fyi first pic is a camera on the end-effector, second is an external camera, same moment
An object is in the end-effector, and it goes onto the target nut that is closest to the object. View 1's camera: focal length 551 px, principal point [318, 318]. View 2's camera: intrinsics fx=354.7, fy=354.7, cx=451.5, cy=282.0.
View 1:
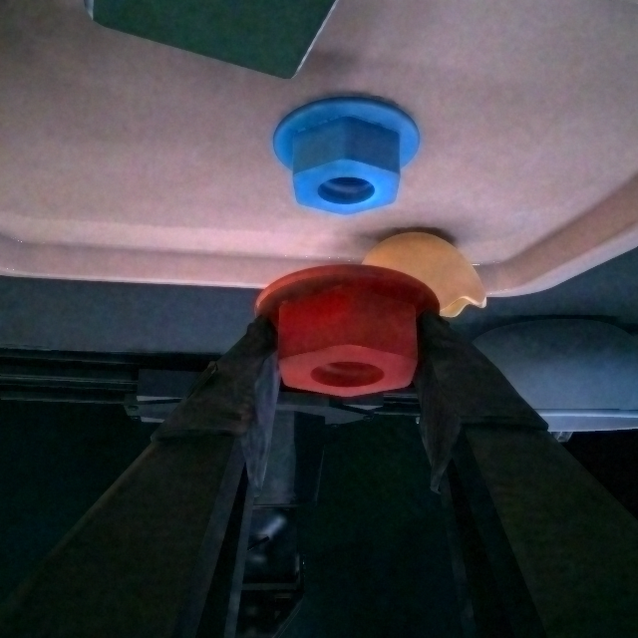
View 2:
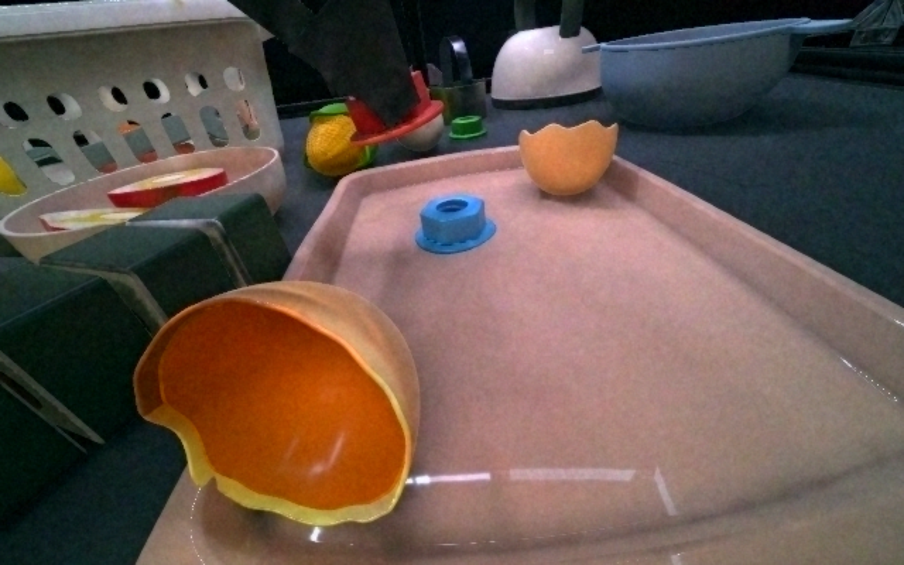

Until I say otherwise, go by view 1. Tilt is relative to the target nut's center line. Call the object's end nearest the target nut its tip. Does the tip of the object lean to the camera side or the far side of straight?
It leans to the far side, by 11°.
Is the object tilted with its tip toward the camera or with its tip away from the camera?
It's tilted 11° with its tip away from the camera.
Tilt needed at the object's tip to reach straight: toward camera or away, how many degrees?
Toward, 11°
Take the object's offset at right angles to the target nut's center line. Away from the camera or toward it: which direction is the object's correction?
Away from the camera.
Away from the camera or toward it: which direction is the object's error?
Toward the camera.
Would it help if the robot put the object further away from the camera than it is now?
Yes
